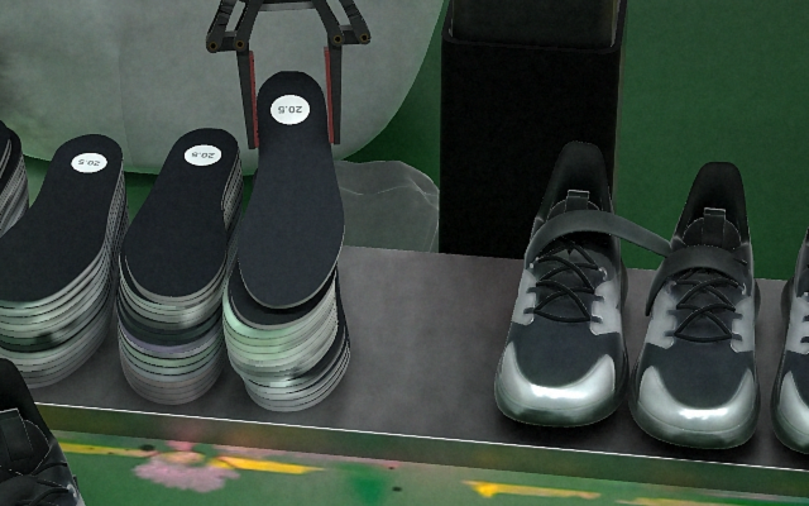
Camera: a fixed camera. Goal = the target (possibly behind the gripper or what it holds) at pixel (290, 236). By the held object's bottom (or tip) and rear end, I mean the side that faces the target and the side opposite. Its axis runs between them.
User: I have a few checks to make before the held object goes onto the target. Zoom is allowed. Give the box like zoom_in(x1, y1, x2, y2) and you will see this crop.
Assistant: zoom_in(100, 0, 540, 440)
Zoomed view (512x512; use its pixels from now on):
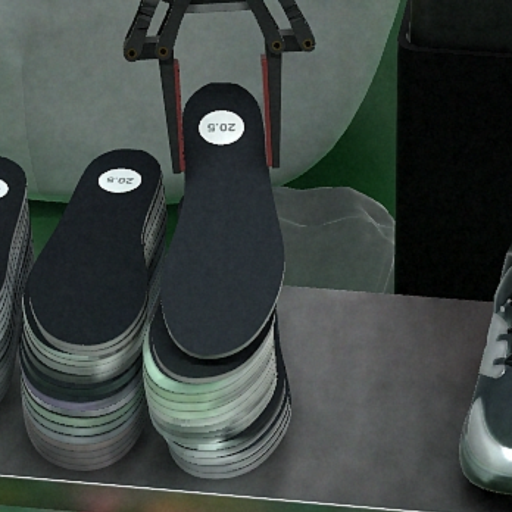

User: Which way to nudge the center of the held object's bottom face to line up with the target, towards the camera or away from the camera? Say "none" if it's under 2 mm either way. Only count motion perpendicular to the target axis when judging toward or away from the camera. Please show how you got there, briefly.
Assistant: Bottom at [229, 218], target at [221, 275]
Gap along the axis ≈ 39.7 mm
Pushed straight on, it lands at [231, 270]
Its miss has a component of 4.6 px away from the camera
Scale that way ≈ 0.86 px/mm
Offset = 4.6 / 0.86 = 5.3 mm
Answer: towards

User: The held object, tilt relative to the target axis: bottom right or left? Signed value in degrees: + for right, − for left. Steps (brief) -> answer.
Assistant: Bottom at [229, 218]
10 mm back along its center line: [229, 208]
If it were straight, that would be at [229, 205]
The difference has a component of 0.1 px left
At about 1.58 px/mm, that's 0.1 / 1.58 = 0.1 mm
Its rear end leans asin(0.1 / 10) = 1° that way, so its bottom points right
Answer: 1

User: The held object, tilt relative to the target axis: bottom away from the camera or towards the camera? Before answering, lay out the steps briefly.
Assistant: Bottom at [229, 218]
10 mm back along its center line: [229, 208]
If it were straight, that would be at [229, 205]
The difference has a component of 2.5 px towards the camera
At about 0.84 px/mm, that's 2.5 / 0.84 = 3.0 mm
Its rear end leans asin(3.0 / 10) = 17° that way, so its bottom points away from the camera
Answer: away

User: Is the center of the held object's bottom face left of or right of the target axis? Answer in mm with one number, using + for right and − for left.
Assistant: 5.9

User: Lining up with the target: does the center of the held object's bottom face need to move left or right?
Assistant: left

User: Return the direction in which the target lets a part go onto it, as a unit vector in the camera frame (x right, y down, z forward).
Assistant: [0.00, 0.83, 0.56]

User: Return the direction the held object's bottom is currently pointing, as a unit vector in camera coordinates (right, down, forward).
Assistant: [-0.01, 0.62, 0.78]

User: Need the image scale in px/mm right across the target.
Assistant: 1.6
